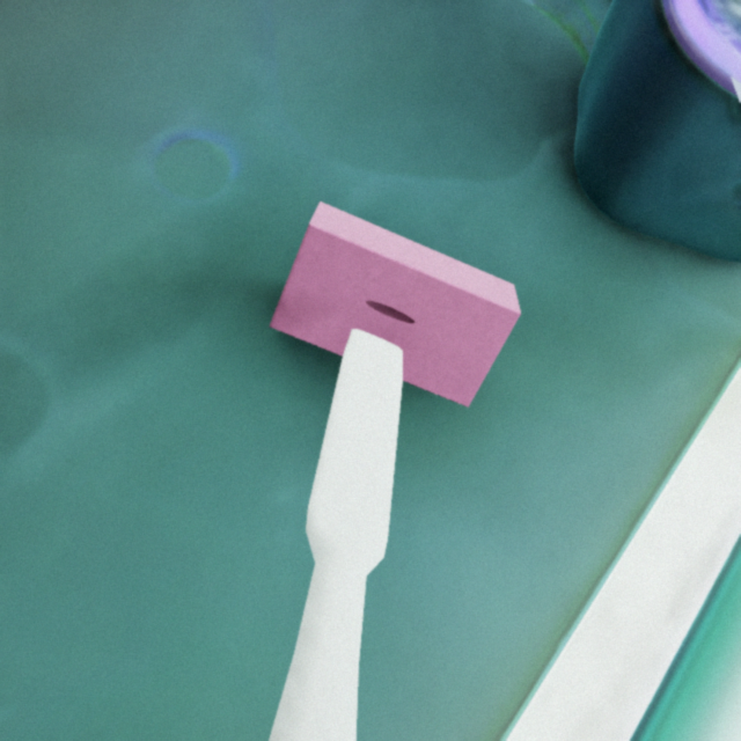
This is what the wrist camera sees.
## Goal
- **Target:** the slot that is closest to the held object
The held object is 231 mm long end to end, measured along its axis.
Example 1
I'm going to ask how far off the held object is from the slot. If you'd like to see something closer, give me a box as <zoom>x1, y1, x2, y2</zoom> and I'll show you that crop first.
<zoom>240, 230, 520, 510</zoom>
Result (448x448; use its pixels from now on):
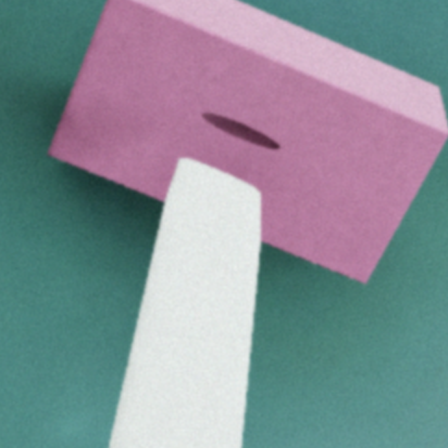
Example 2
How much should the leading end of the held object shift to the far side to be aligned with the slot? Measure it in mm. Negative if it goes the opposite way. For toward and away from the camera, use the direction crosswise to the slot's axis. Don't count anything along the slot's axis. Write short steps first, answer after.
Leading end at [220, 173], slot at [240, 131]
Gap along the axis ≈ 35.2 mm
Pushed straight in, it lands at [231, 102]
Its miss has a component of 27.0 px to the near side
Scale that way ≈ 4.34 px/mm
Offset = 27.0 / 4.34 = 6.2 mm
Answer: 6.2
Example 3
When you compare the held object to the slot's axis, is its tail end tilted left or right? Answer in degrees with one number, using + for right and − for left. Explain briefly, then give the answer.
Leading end at [220, 173]
50 mm back along its center line: [200, 306]
If it were straight, that would be at [198, 313]
The difference has a component of 0.9 px right
At about 6.59 px/mm, that's 0.9 / 6.59 = 0.1 mm
Its tail end leans asin(0.1 / 50) = 0° that way
Answer: 0
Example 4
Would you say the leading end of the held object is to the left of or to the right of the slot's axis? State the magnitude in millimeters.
Left, 2.9 mm
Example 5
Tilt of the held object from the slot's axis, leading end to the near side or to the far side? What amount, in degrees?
Far side, 1°
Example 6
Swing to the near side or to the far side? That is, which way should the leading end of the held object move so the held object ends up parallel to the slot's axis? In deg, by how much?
Near side, 1°
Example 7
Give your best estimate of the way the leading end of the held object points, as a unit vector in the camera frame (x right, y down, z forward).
[0.07, -0.44, 0.89]
